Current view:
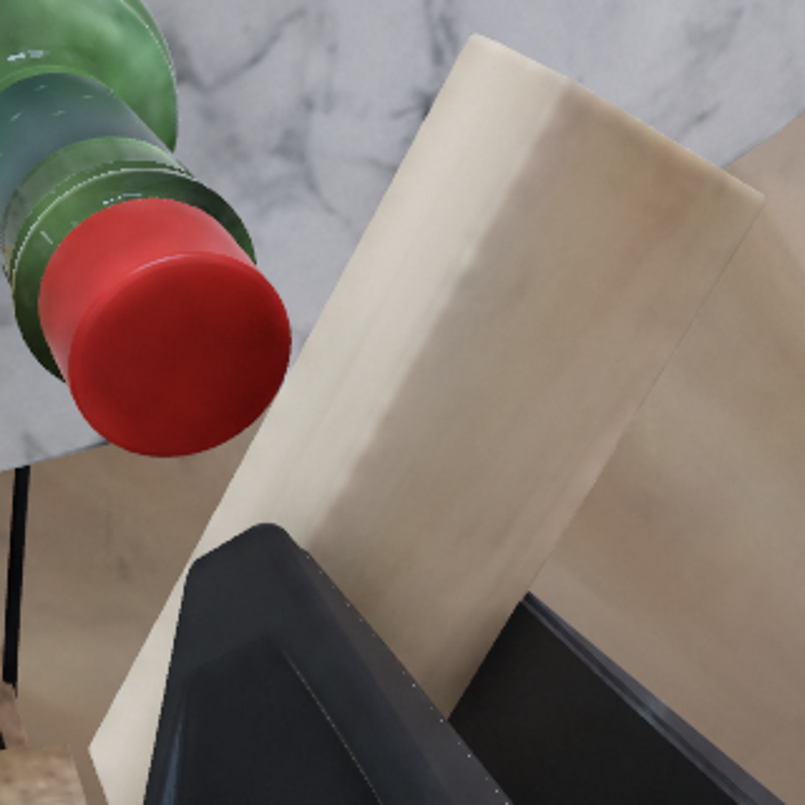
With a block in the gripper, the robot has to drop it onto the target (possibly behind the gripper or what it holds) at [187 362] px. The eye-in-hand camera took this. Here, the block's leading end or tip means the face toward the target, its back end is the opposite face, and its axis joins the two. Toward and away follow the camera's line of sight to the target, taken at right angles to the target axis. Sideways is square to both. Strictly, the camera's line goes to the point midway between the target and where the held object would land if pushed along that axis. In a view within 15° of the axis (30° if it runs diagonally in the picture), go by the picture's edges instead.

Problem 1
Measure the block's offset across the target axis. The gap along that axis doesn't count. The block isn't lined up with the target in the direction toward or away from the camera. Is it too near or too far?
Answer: Too far

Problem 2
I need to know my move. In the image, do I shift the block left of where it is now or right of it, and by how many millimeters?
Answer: Left of it, 9.4 mm
